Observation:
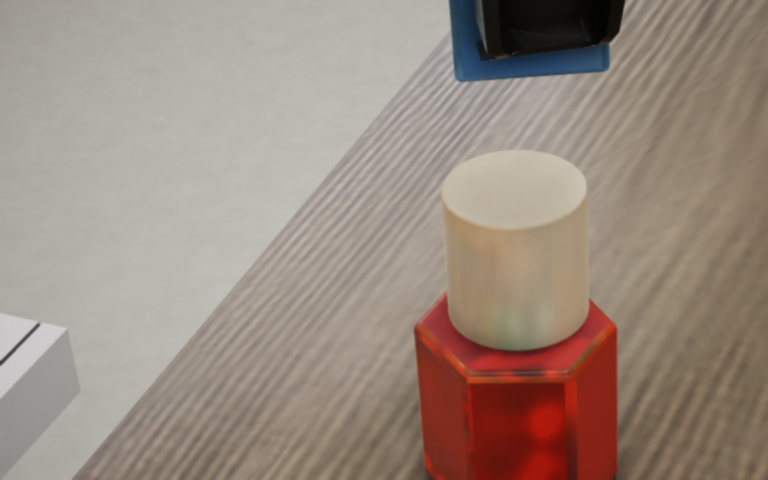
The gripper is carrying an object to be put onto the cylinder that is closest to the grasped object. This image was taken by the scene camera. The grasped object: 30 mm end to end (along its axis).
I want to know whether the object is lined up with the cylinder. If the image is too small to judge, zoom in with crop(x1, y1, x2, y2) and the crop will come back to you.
crop(350, 0, 730, 380)
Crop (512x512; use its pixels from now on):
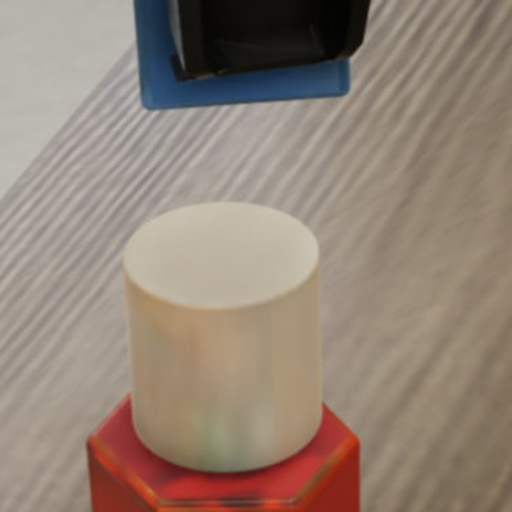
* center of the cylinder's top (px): (220, 251)
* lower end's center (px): (240, 54)
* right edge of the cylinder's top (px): (320, 247)
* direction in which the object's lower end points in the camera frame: [0.09, 0.82, 0.56]
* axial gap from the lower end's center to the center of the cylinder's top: 30 mm
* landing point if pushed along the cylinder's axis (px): (247, 239)
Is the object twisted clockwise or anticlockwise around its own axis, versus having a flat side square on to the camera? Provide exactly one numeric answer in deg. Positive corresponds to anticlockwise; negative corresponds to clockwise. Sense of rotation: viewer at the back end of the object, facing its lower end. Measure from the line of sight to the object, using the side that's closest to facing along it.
2
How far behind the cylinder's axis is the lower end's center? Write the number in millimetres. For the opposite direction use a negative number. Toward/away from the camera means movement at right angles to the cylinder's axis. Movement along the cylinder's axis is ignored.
3
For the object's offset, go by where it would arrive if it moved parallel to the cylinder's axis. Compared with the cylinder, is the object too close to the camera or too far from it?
Too far
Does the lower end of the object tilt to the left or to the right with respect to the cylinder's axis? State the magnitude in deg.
1° right
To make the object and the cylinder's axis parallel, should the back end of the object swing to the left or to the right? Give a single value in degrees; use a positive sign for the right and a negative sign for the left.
1
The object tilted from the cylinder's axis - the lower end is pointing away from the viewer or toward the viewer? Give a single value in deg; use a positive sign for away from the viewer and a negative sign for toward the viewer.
1
